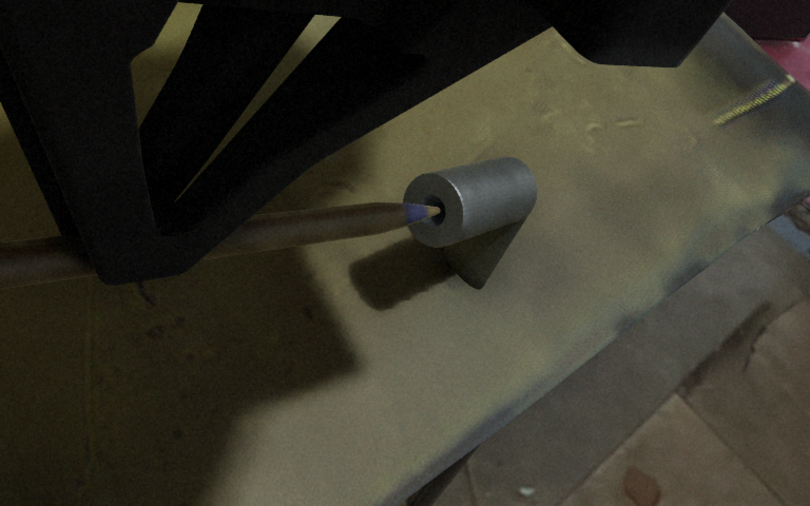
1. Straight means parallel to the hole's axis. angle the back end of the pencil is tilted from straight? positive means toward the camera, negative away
-8°

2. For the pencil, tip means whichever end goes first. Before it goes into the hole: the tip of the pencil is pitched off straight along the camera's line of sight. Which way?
Toward the lens

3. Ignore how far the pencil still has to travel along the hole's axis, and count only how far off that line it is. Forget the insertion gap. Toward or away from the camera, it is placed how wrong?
Too much toward the camera

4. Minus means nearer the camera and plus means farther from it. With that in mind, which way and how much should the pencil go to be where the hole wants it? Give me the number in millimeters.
+4.9 mm

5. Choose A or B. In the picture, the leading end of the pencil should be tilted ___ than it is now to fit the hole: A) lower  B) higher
B
